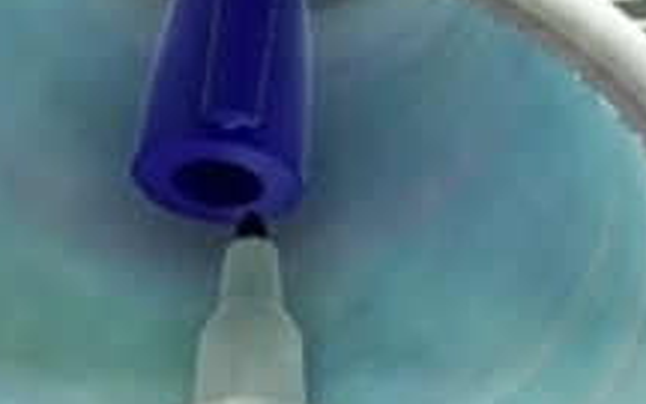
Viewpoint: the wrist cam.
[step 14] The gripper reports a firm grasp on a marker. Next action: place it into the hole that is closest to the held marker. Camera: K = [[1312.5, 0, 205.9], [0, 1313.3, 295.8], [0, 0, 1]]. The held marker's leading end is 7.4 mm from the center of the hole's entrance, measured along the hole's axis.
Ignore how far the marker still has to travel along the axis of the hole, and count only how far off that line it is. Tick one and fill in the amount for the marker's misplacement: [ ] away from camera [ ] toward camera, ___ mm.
Toward camera, 3.6 mm
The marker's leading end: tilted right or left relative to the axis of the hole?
Left
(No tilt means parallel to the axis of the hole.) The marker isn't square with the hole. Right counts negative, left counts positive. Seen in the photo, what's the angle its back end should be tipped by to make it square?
3.3°
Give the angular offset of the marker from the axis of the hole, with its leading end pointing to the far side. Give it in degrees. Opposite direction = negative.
10.3
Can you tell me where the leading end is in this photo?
(251,211)
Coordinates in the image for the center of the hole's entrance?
(217,182)
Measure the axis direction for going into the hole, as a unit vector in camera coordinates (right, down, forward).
[0.10, -0.79, 0.61]
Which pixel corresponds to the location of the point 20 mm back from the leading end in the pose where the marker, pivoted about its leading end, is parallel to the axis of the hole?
(238,342)
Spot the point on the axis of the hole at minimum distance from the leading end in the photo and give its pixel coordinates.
(211,225)
